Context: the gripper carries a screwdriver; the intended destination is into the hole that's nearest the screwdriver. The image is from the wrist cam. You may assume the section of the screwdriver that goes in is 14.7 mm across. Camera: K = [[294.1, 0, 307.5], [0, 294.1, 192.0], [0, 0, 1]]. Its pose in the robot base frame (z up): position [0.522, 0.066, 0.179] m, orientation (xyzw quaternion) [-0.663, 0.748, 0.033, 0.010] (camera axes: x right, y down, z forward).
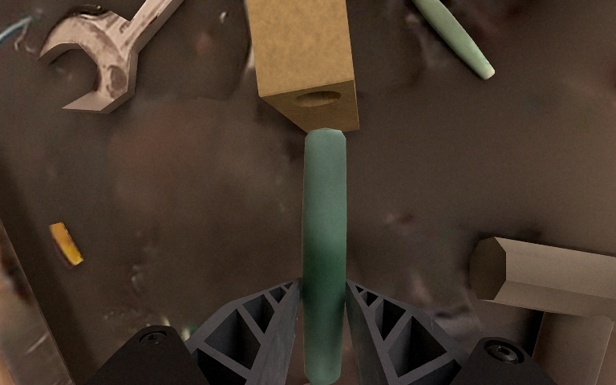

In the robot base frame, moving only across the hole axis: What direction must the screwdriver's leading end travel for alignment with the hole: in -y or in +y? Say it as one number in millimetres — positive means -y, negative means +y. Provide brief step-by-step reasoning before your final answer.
Move right ≈ -2.0 mm, along [0.00, -1.00, 0.01]
Move away from the camera ≈ -1.6 mm, along [0.00, -0.01, -1.00]
y: -2.0 × -1.0 + -1.6 × -0.01 = 2.0 mm
So: -2.0

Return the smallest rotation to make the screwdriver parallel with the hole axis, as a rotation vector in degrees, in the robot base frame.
[0, 6, 8]

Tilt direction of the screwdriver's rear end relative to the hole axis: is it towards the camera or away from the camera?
away

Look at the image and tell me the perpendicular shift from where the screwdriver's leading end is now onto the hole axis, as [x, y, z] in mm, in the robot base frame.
[0.0, 2.0, 1.6]

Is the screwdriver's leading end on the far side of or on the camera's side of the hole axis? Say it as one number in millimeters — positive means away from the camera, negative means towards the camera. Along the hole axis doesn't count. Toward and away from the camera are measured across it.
+1.6

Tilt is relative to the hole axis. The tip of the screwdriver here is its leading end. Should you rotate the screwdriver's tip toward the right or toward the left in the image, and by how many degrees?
Toward the left, 8°

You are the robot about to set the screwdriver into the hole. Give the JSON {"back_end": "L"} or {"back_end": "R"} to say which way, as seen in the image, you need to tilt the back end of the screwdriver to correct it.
{"back_end": "R"}

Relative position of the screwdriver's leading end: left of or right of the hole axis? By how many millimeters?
2.0 mm right

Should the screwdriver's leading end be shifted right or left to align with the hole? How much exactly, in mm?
2.0 mm left

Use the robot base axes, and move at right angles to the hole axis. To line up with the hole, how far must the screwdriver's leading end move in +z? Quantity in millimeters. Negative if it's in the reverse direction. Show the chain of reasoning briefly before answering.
Move right ≈ -2.0 mm, along [0.00, -1.00, 0.01]
Move away from the camera ≈ -1.6 mm, along [0.00, -0.01, -1.00]
z: -2.0 × 0.01 + -1.6 × -1.0 = 1.6 mm
So: +1.6
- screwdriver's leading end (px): (325, 127)
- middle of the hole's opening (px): (316, 99)
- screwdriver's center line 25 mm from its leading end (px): (324, 199)
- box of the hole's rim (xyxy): [291, 90, 341, 106]
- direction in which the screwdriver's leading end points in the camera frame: [0.01, -0.99, -0.14]
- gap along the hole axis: 9.5 mm
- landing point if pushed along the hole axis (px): (322, 99)
